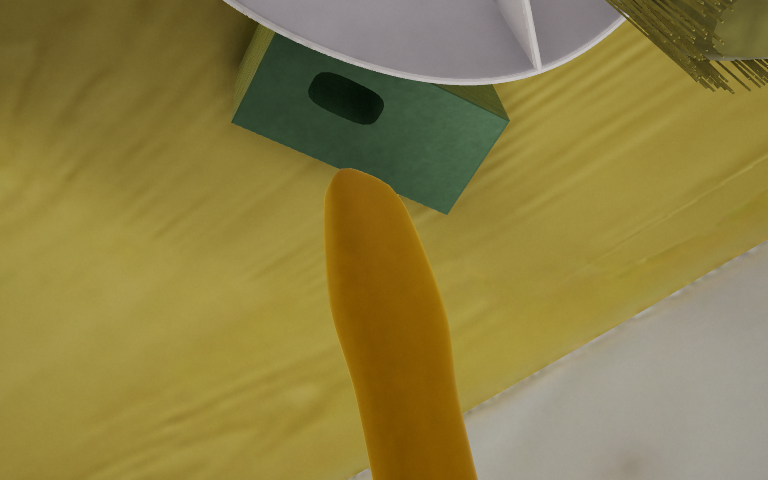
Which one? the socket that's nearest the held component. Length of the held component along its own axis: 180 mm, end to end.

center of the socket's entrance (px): (346, 98)
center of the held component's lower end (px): (360, 180)
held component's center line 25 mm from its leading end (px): (374, 243)
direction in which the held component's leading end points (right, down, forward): [-0.13, -0.56, 0.82]
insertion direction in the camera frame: [-0.09, -0.55, 0.83]
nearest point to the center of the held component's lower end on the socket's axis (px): (361, 206)
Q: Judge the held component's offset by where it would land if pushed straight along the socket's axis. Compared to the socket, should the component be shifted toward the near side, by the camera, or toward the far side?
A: Toward the far side, 6.7 mm.
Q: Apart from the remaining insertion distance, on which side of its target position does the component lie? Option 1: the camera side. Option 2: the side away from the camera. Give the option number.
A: 1
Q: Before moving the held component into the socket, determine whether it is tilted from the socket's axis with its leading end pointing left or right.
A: left
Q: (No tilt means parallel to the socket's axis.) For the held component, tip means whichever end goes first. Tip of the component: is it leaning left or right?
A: Left.
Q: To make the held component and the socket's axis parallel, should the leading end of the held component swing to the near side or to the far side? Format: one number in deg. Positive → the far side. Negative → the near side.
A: +0.8
